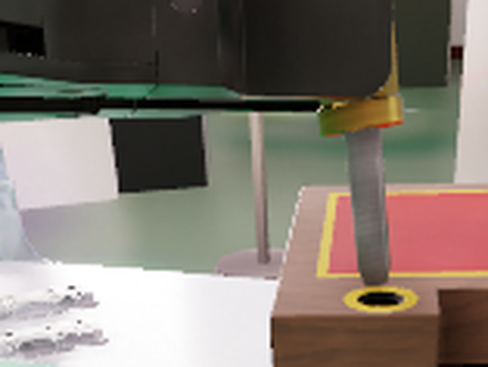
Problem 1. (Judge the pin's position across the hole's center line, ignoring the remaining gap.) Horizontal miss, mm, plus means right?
-1 mm
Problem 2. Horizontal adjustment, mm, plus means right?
1 mm
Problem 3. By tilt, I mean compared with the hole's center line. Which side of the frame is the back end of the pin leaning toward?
Left
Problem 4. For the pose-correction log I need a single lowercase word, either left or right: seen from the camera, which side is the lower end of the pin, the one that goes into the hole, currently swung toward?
right
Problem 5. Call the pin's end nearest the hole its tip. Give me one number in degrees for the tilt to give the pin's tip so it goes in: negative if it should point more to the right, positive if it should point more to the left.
+7°
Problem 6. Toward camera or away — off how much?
4 mm away from the camera.
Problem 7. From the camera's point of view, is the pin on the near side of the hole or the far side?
The far side.
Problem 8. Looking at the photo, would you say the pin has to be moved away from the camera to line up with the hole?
No
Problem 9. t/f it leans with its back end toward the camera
false
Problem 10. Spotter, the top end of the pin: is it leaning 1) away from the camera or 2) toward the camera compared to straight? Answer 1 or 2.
1
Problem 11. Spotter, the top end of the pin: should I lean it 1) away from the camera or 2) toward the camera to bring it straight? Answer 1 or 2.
2
